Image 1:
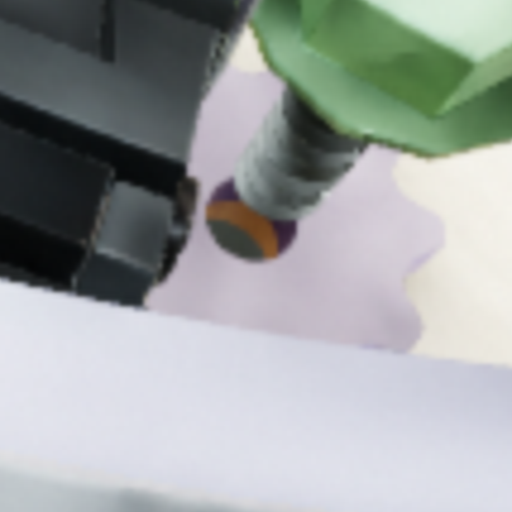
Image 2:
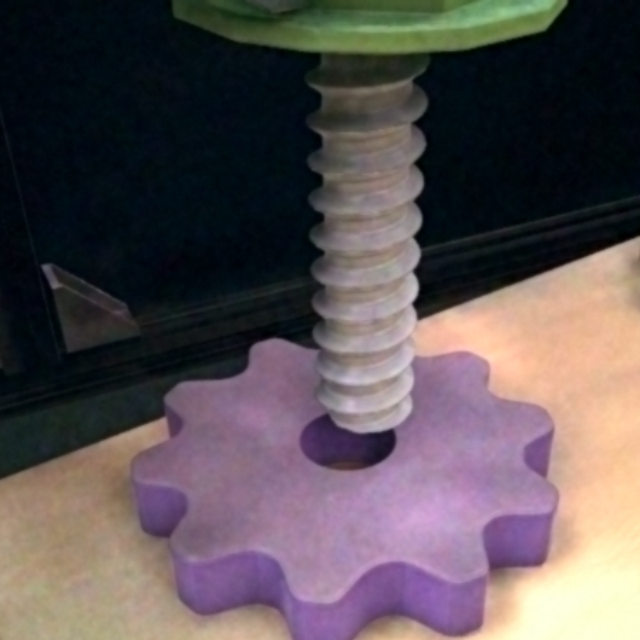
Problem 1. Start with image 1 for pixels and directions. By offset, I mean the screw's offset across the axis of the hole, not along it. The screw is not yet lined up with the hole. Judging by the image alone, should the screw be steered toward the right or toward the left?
Toward the left
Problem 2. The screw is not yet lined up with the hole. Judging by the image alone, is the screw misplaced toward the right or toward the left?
Toward the right
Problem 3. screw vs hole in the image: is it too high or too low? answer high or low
high
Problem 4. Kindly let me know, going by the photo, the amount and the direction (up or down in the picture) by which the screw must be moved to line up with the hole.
Down, 2.7 mm
